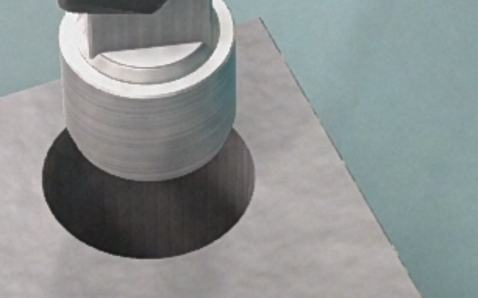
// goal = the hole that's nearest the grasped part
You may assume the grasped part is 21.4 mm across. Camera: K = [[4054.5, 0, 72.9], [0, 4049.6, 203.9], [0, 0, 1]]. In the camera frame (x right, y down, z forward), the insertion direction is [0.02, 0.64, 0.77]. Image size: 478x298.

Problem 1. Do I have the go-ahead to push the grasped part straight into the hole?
Yes. It's lined up and straight, so guide it straight in.
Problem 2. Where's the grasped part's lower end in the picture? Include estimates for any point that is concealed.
[150, 123]
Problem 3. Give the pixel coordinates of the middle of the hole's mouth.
[148, 176]
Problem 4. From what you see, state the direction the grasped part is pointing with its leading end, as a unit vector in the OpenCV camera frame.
[0.04, 0.65, 0.76]
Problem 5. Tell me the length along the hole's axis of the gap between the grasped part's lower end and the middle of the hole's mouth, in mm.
11
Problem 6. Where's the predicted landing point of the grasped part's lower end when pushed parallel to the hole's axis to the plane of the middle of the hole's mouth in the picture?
[151, 178]
